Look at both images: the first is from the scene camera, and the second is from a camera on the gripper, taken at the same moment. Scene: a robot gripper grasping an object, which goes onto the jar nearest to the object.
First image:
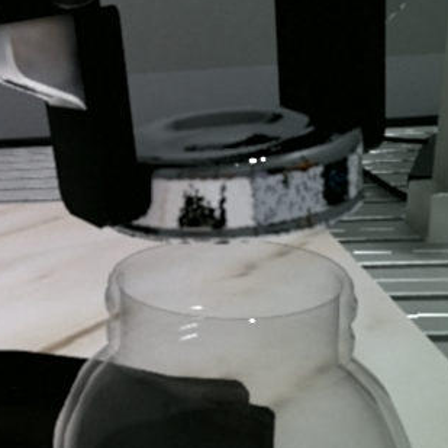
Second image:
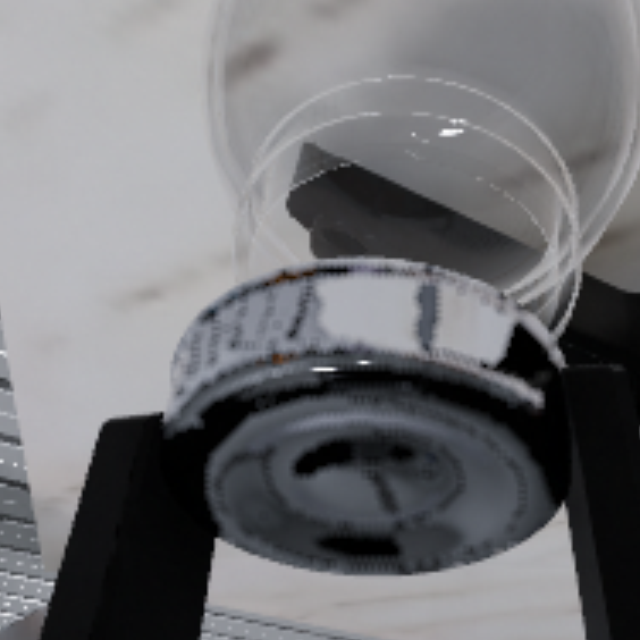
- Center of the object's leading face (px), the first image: [223, 199]
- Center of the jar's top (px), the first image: [225, 273]
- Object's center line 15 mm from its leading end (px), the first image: [219, 127]
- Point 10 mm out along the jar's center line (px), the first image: [225, 226]
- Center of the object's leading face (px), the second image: [372, 406]
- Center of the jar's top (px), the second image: [402, 299]
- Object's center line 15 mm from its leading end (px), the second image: [367, 502]
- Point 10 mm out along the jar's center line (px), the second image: [395, 354]
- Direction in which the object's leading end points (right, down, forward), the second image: [0.01, -0.82, 0.58]
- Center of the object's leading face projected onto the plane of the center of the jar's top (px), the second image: [382, 332]
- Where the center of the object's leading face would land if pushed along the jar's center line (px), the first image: [222, 261]
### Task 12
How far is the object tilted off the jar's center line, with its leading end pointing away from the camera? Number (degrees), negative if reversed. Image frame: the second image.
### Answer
1.4
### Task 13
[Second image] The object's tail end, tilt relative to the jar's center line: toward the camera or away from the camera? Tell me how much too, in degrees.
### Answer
Toward, 1.4°
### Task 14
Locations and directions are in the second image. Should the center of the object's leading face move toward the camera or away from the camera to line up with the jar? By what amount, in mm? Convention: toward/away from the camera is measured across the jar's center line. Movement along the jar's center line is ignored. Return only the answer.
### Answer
Toward, 7.1 mm
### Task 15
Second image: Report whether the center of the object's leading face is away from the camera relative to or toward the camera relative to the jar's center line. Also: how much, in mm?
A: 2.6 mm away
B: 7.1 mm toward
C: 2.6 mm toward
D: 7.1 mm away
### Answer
D
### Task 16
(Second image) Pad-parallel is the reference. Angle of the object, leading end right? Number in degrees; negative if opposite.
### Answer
0.7
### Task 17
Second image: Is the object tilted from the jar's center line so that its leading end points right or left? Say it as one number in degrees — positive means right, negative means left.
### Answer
-4.1
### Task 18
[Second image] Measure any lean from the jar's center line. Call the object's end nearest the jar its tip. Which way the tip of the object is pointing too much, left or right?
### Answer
It points too much to the left.
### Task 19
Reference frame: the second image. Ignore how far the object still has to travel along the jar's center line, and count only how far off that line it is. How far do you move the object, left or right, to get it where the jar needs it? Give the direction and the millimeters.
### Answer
2.2 mm right
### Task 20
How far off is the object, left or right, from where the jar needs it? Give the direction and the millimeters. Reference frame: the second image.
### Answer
2.2 mm left
